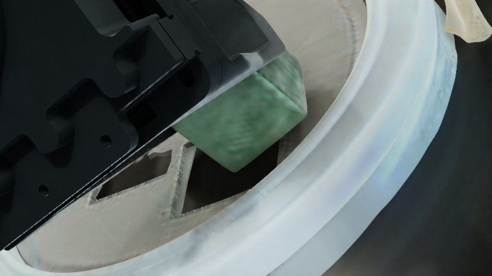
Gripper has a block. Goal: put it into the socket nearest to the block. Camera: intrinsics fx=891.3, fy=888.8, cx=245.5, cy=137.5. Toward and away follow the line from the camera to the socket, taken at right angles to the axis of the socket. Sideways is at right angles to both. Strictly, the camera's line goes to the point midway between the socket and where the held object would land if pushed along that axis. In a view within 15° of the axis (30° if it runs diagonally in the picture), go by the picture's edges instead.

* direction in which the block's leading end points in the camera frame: [0.71, 0.56, 0.44]
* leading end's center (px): (269, 117)
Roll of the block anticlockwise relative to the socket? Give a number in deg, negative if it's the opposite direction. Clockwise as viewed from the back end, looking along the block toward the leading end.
7
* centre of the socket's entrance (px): (227, 160)
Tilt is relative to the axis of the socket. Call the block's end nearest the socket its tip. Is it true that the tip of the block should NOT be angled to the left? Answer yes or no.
no
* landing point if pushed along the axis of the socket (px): (276, 126)
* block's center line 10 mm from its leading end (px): (245, 97)
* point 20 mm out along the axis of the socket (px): (190, 114)
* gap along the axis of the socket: 4 mm
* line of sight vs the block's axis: 64 degrees
